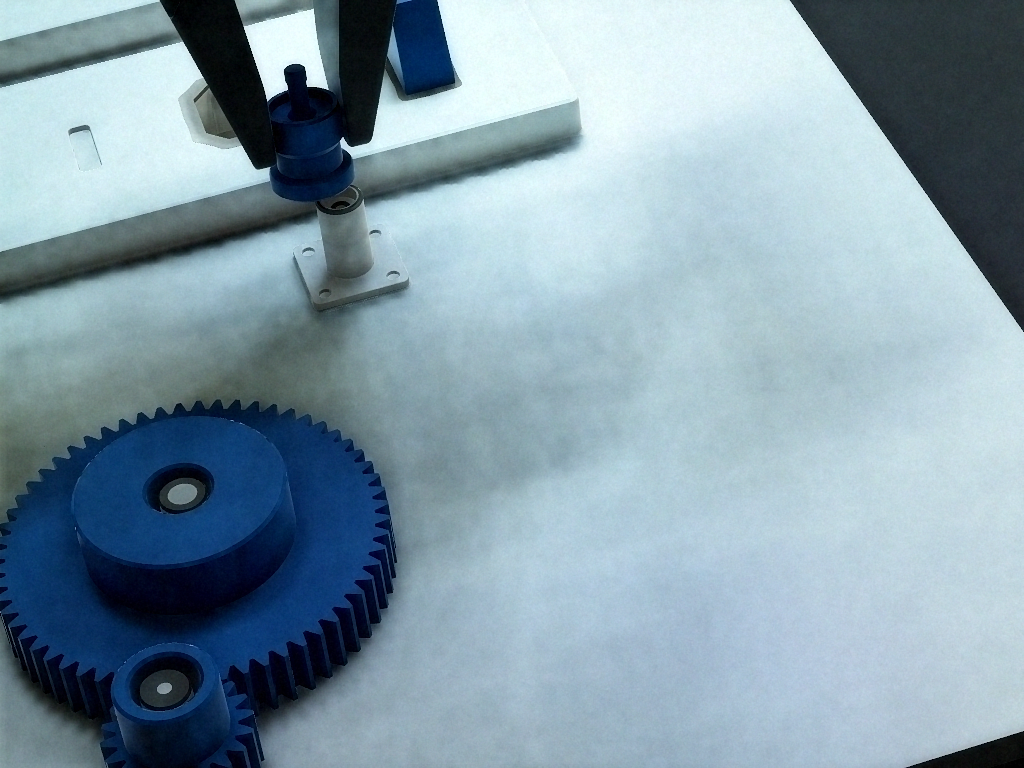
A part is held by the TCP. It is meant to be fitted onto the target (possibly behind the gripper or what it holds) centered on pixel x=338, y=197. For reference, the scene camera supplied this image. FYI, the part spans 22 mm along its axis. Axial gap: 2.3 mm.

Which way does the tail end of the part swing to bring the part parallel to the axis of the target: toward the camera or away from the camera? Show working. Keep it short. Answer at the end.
Bottom at (313, 181)
20 mm back along its center line: (296, 80)
If it were straight, that would be at (296, 88)
The difference has a component of 8.6 px away from the camera
At about 3.44 px/mm, that's 8.6 / 3.44 = 2.5 mm
Its tail end leans asin(2.5 / 20) = 7° that way, so its bottom points toward the camera
Final answer: toward
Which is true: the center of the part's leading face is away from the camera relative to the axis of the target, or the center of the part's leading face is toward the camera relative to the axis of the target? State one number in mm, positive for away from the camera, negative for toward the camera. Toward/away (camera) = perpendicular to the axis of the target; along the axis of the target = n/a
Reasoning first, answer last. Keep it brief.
Bottom at (313, 181), target at (338, 197)
Gap along the axis ≈ 2.3 mm
Pushed straight on, it lands at (315, 191)
Its miss has a component of 9.7 px away from the camera
Scale that way ≈ 3.52 px/mm
Offset = 9.7 / 3.52 = 2.8 mm
Final answer: 2.8
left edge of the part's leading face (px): (271, 188)
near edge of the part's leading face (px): (317, 202)
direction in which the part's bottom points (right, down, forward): [0.11, 0.81, 0.57]
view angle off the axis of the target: 52 degrees
